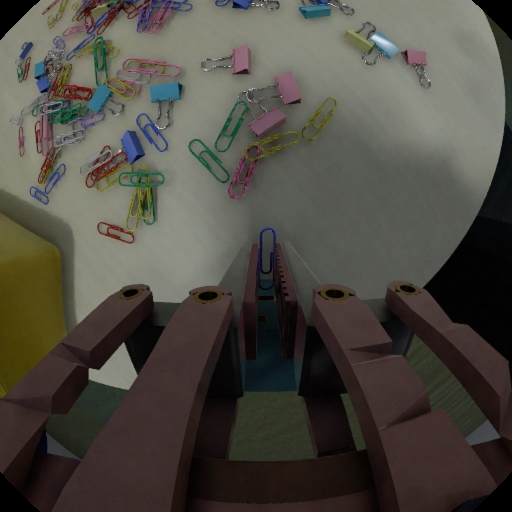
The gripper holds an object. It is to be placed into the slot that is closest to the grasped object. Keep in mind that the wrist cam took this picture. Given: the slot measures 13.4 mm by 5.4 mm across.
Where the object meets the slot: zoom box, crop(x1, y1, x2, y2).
crop(210, 230, 310, 330)
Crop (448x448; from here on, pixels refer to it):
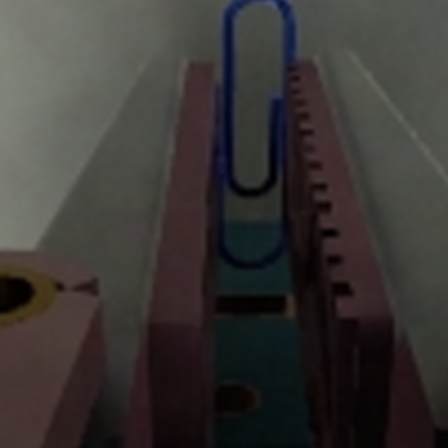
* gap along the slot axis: 5 mm
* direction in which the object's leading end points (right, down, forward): [0.02, 0.90, 0.44]
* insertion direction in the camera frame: [0.01, 0.96, 0.28]
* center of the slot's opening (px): [232, 305]

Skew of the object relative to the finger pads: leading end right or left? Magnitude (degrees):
0 degrees
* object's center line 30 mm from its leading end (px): [251, 22]
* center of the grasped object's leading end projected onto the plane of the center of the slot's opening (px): [252, 305]

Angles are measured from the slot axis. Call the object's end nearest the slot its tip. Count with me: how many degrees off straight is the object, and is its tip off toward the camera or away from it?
10 degrees, away from the camera.

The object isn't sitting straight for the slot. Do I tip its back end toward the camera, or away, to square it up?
Away
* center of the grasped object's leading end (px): [252, 269]
